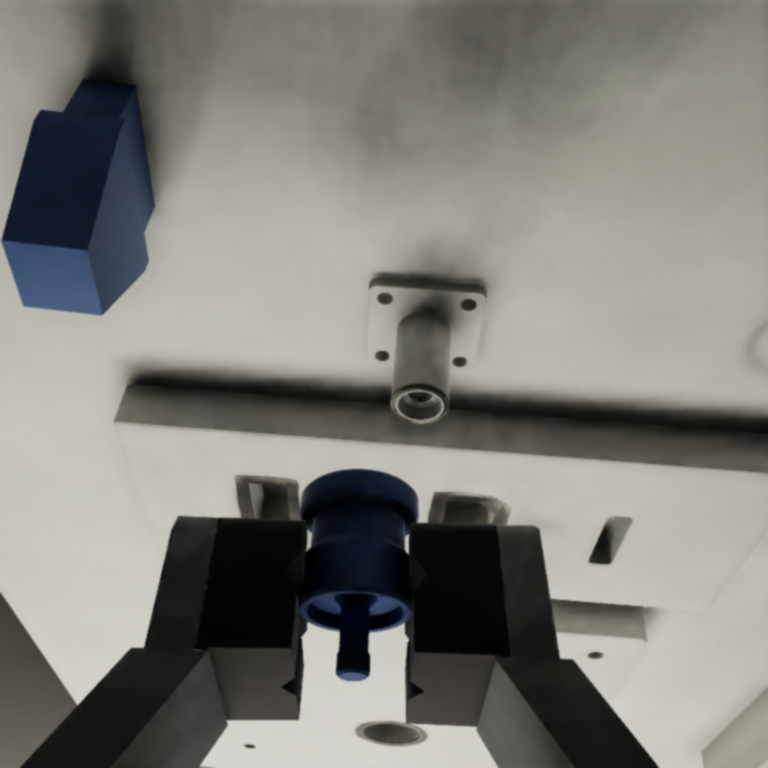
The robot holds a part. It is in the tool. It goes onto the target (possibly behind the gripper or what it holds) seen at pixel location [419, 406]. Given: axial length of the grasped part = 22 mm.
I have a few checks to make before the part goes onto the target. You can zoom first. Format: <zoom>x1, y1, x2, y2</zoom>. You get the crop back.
<zoom>210, 260, 660, 710</zoom>
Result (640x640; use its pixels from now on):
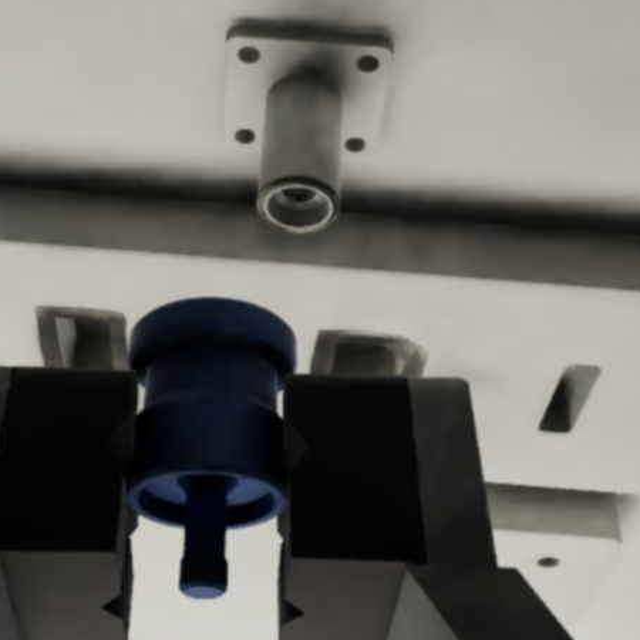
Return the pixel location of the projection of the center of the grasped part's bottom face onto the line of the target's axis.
(290, 355)
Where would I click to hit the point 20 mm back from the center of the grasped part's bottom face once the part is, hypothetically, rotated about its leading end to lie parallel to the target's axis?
(190, 554)
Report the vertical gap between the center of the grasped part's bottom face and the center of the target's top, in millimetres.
17 mm
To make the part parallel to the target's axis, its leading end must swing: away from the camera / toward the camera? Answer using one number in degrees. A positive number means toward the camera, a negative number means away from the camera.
-4
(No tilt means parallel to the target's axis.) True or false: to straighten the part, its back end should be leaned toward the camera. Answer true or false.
true
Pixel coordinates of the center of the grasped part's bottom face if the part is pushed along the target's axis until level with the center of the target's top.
(229, 190)
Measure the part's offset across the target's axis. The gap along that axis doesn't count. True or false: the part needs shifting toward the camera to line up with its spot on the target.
False
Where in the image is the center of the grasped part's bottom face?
(213, 337)
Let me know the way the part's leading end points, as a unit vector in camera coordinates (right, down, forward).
[0.02, -0.79, 0.61]
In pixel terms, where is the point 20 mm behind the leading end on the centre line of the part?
(204, 562)
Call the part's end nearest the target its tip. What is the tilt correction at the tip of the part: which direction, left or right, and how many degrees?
Right, 3°
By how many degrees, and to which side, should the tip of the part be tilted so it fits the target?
3° to the right
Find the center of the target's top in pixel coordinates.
(298, 208)
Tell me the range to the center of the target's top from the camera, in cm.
11.6 cm
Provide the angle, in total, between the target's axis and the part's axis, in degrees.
5°
